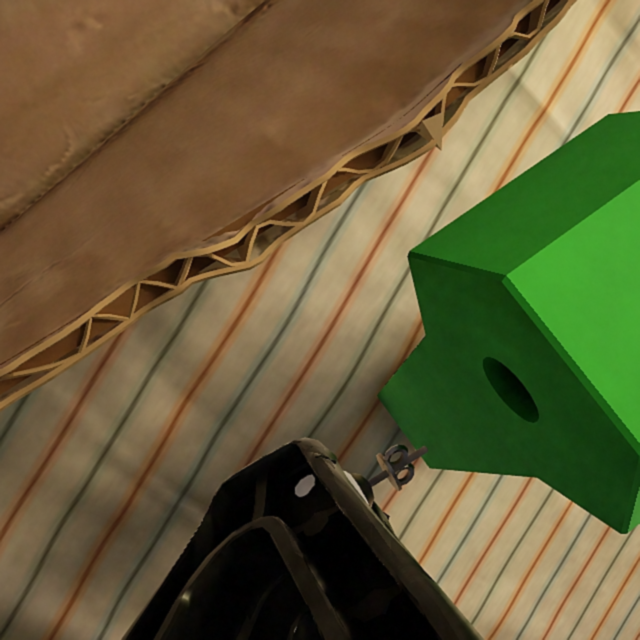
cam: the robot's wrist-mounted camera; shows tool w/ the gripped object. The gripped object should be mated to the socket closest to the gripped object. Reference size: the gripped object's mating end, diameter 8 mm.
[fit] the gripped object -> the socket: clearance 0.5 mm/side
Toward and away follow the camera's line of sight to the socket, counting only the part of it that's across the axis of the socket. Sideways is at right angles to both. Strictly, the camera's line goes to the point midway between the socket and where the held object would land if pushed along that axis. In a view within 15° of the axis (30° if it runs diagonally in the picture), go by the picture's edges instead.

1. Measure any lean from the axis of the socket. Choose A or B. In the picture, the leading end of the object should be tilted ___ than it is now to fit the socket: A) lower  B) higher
B
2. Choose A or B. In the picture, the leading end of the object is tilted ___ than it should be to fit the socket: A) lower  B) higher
A
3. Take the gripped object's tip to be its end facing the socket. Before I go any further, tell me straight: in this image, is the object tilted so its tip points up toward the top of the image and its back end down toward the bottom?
No
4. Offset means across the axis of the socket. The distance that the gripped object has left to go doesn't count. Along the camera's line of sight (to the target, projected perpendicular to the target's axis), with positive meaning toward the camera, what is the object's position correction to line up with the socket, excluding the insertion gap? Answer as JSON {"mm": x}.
{"mm": 4}
